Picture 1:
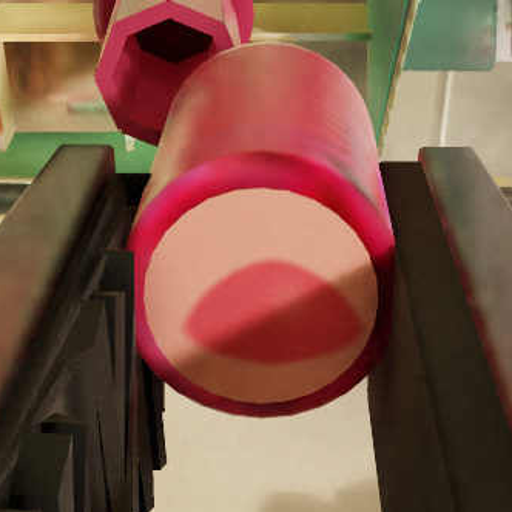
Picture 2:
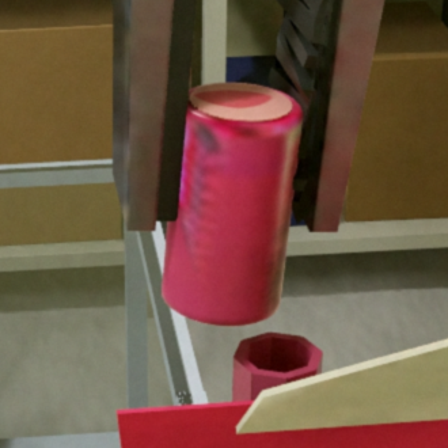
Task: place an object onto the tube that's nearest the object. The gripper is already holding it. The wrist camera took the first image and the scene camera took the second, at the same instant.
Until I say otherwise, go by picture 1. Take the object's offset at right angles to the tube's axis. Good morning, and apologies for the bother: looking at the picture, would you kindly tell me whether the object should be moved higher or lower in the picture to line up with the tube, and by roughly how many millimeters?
Higher, by 3.7 mm

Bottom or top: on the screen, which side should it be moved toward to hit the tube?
top

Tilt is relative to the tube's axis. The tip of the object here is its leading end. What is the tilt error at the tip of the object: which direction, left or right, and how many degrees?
Right, 4°

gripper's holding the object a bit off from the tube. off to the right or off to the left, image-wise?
to the right
